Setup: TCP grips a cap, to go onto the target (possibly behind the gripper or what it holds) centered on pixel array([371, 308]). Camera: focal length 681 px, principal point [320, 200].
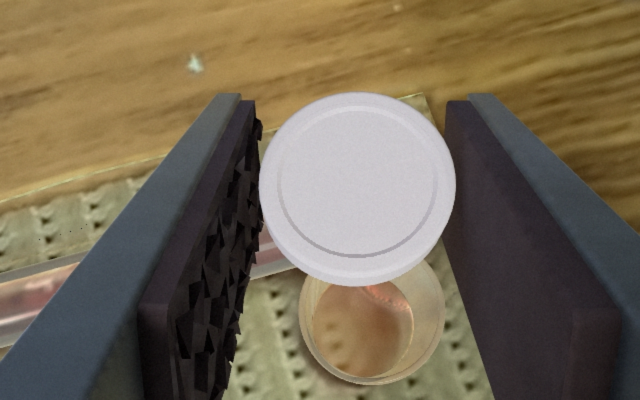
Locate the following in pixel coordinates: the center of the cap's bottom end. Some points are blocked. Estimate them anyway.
[355, 194]
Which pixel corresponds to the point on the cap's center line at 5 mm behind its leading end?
[356, 181]
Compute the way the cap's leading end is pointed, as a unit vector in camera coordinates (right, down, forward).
[0.02, 0.29, 0.96]
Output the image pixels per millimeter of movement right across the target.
6.9
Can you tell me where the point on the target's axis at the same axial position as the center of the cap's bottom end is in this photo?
[381, 294]
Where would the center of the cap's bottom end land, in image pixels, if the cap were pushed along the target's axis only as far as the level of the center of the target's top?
[350, 224]
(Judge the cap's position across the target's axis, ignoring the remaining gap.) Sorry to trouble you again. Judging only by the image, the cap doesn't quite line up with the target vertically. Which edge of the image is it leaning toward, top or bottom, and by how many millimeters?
Top, 13 mm
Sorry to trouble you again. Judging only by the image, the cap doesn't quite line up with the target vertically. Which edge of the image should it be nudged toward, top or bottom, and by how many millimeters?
Bottom, 13 mm
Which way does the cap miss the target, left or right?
left
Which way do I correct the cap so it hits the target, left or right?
right
